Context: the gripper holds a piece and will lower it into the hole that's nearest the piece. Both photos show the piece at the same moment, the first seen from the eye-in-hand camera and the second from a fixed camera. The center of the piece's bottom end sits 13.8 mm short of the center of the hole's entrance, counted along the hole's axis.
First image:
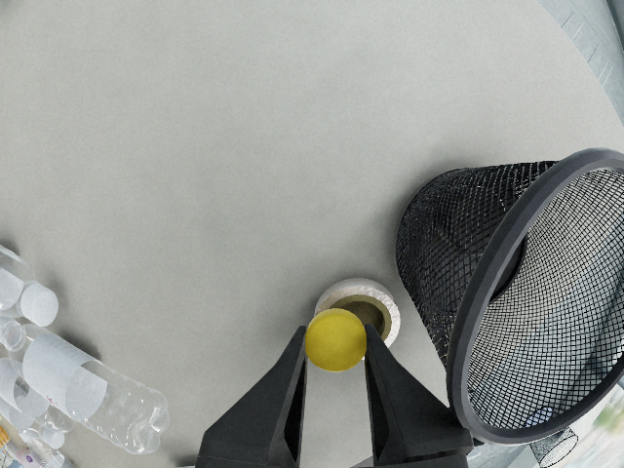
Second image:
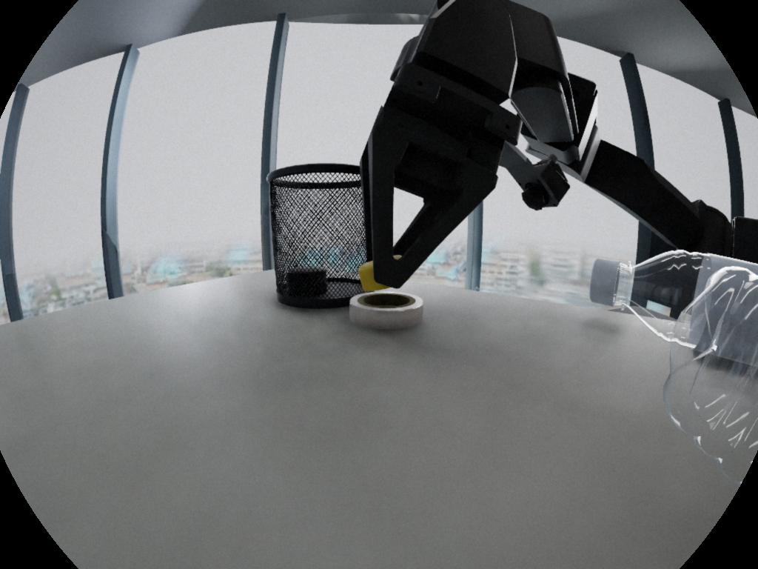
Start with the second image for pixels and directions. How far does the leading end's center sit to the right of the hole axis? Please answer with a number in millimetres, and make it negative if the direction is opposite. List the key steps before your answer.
Leading end at [386, 282], hole at [386, 299]
Gap along the axis ≈ 13.8 mm
Pushed straight in, it lands at [386, 305]
Its miss has a component of 0.1 px to the left
Scale that way ≈ 1.62 px/mm
Offset = 0.1 / 1.62 = 0.1 mm
Final answer: -0.1
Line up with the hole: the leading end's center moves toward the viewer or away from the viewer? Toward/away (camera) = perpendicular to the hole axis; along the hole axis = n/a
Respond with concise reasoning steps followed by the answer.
The second image: leading end at [386, 282], hole at [386, 299]
The first image: leading end at [335, 336], hole at [357, 326]
Let g be the gap along the axis, d the offset away from the second image's camera, and s the offset to the right in the second image
s ≈ 0.0 mm
In the second image it looks 10.3 mm out along the axis: 0.97 g + 0.26 d = 10.3
In the first image it looks -11.2 mm across the axis (right is positive): 0.95 d - 0.3 s = -11.2
Solving: g = 13.8 mm, d = -11.8 mm
Final answer: Away
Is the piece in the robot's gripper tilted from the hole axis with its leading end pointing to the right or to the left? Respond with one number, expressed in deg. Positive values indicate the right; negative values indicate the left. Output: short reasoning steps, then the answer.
Leading end at [386, 282]
10 mm back along its center line: [382, 266]
If it were straight, that would be at [386, 265]
The difference has a component of 4.4 px to the left
At about 1.72 px/mm, that's 4.4 / 1.72 = 2.6 mm
Its rear end leans asin(2.6 / 10) = 15° that way, so its leading end points to the right
Final answer: 15
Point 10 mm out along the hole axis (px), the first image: [358, 335]
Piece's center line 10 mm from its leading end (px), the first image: [335, 343]
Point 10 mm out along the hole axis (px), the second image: [386, 284]
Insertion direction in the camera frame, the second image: [0.00, 0.98, 0.21]
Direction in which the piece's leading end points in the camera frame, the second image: [0.25, 0.94, 0.23]
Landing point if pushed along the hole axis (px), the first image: [335, 323]
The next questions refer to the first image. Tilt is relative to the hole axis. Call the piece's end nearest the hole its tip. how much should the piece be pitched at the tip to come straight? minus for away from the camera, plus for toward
+15°
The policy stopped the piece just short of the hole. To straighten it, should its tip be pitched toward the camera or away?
Its tip should be pitched toward the camera.
